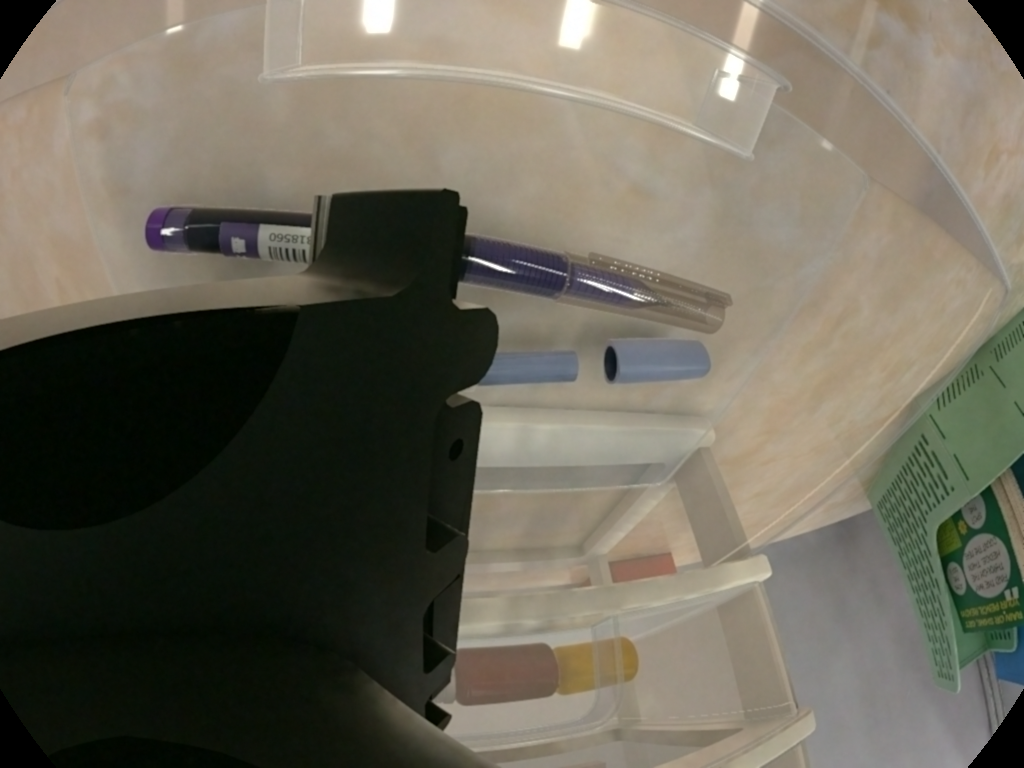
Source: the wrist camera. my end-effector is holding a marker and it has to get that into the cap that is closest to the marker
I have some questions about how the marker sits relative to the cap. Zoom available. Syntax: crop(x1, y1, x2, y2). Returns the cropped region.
crop(450, 280, 650, 480)
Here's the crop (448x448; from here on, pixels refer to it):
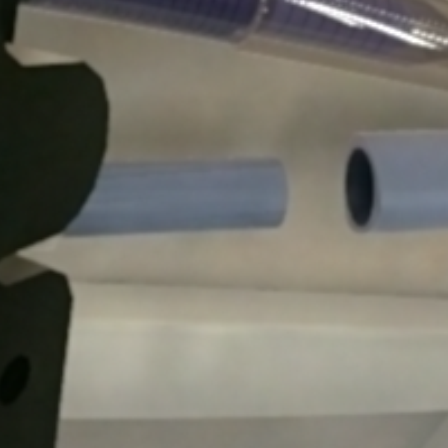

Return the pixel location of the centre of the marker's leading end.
(273, 192)

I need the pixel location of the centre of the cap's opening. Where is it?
(359, 187)

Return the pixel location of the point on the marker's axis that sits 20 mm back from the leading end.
(119, 197)

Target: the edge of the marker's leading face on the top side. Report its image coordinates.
(272, 155)

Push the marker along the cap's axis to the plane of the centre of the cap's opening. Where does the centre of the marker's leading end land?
(346, 189)

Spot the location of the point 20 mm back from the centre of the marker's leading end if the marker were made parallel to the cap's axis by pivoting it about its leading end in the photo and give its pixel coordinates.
(115, 198)

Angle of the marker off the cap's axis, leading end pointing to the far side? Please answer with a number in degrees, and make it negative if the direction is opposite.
7

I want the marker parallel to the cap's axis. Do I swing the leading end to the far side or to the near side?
near side

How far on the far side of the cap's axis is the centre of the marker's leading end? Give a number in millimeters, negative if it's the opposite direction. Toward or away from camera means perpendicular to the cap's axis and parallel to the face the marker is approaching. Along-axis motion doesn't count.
5

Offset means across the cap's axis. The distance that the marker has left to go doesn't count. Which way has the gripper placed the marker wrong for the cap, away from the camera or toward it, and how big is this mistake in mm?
Away from the camera, 5 mm.
